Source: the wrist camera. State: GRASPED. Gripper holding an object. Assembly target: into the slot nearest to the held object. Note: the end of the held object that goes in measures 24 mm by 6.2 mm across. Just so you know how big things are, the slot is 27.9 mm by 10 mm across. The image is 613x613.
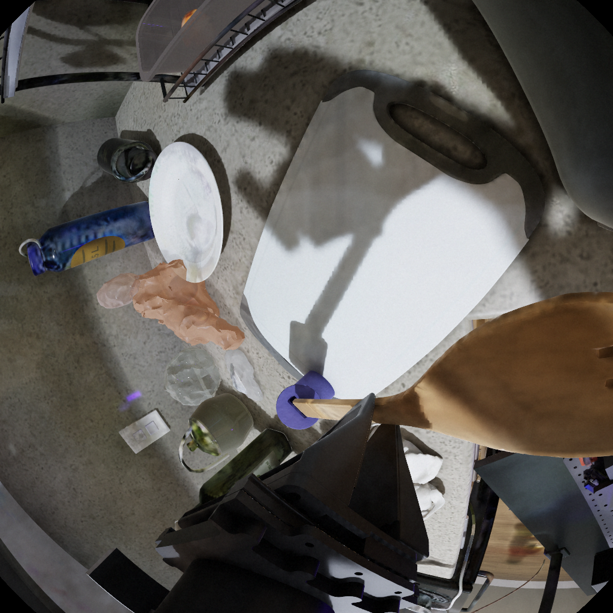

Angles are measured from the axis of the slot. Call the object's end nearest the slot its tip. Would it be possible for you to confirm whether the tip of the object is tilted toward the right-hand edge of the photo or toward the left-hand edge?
It is tilted toward the left-hand edge.
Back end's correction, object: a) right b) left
b
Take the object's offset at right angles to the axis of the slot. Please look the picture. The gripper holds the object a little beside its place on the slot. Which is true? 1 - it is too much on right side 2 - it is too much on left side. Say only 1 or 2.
1
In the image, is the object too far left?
No
